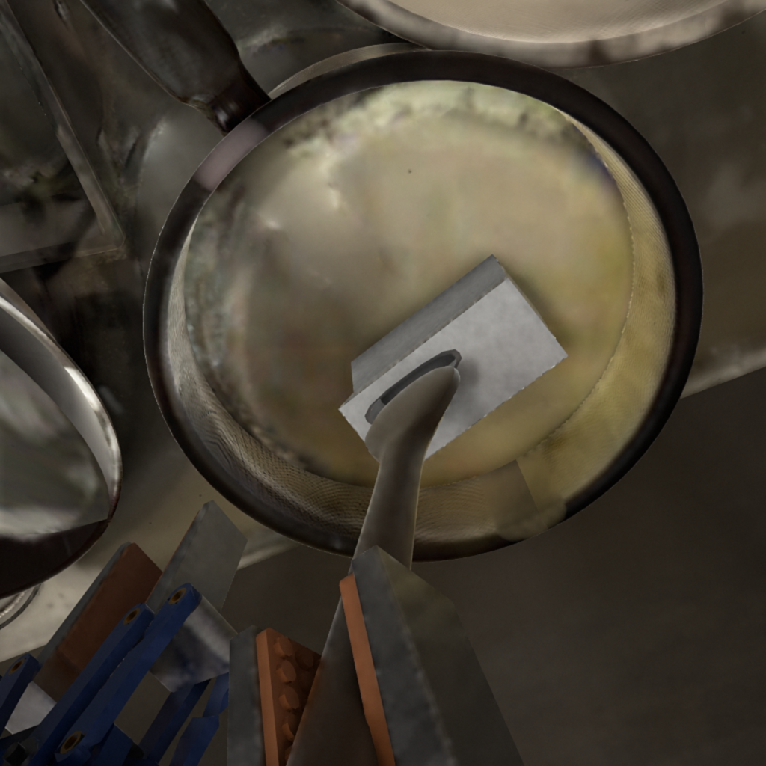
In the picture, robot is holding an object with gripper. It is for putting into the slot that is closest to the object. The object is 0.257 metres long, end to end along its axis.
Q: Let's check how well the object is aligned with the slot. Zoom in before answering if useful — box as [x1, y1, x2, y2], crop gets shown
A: [320, 280, 600, 560]
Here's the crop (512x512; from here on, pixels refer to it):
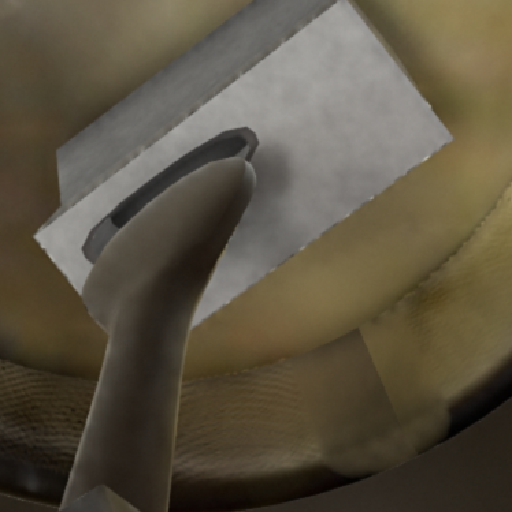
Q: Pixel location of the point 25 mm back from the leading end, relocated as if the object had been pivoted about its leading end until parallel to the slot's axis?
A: [163, 220]
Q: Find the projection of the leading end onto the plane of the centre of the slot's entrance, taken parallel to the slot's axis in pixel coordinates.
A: [178, 190]
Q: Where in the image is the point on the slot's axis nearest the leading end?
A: [166, 200]
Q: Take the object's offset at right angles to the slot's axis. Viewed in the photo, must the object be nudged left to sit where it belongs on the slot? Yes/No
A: Yes
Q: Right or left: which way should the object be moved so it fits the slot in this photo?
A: left
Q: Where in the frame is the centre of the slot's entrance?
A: [168, 196]
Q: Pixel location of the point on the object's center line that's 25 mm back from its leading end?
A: [168, 227]
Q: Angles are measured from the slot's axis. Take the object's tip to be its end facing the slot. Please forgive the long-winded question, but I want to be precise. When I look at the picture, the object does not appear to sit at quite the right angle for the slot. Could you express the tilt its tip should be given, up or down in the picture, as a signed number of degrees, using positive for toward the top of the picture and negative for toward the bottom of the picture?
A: -3°
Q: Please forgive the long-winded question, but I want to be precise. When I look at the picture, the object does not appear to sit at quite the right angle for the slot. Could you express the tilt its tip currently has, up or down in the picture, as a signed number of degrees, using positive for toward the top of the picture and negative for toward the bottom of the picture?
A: +3°
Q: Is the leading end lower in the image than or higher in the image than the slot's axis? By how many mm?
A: 1 mm higher
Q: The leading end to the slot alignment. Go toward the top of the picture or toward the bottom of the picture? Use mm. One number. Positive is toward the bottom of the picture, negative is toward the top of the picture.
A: 1
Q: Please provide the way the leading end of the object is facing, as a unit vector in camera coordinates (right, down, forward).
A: [0.10, -0.24, 0.97]
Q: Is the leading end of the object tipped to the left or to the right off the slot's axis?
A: Left
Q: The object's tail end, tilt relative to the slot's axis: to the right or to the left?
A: Right
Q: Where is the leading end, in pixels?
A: [176, 194]
